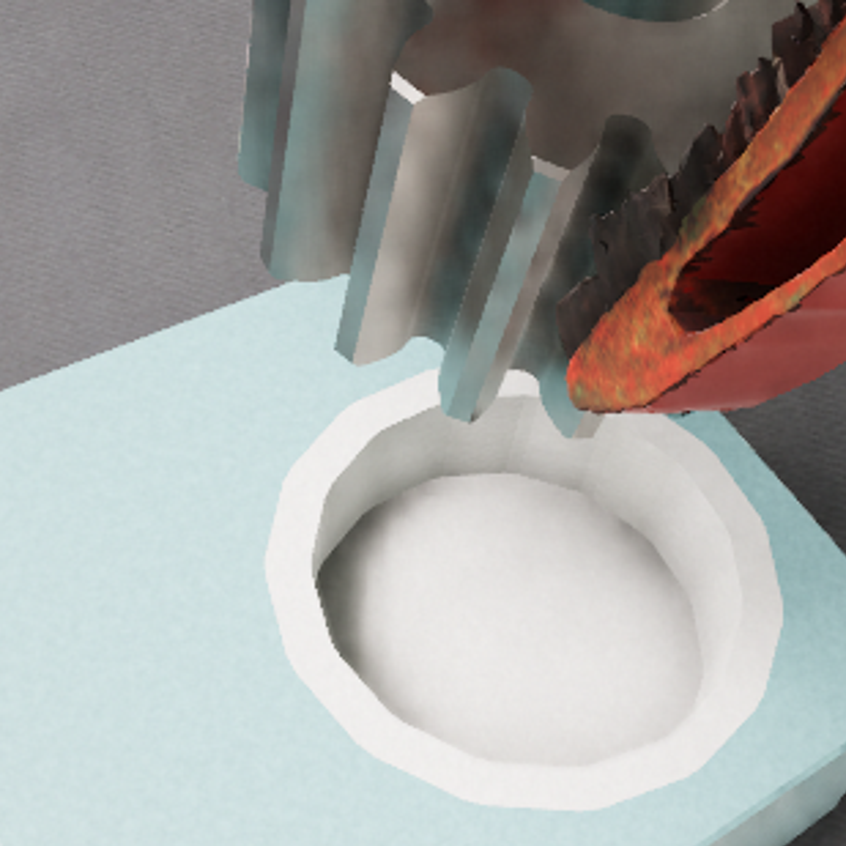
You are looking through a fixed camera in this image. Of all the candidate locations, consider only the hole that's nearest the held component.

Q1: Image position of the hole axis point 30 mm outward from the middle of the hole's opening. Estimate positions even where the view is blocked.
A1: (594,385)
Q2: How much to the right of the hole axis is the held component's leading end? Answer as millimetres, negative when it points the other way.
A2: -9.4
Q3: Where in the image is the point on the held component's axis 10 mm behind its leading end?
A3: (559,106)
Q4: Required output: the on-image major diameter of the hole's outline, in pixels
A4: 434
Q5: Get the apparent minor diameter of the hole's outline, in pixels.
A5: 361
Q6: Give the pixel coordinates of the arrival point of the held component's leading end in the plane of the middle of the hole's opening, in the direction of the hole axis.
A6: (447,536)
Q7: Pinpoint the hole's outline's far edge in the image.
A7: (575,404)
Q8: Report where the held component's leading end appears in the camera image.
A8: (524,201)
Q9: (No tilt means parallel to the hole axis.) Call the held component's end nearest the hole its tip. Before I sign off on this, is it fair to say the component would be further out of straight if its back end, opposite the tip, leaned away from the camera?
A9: No
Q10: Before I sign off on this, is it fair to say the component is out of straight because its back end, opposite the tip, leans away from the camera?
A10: No
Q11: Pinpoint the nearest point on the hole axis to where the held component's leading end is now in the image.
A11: (641,245)
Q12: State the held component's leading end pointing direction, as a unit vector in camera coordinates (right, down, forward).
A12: [-0.28, 0.43, 0.86]
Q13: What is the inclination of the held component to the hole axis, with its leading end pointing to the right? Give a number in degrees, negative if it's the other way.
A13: -5
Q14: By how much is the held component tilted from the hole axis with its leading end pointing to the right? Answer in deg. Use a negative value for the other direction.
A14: -5
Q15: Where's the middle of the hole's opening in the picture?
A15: (533,567)
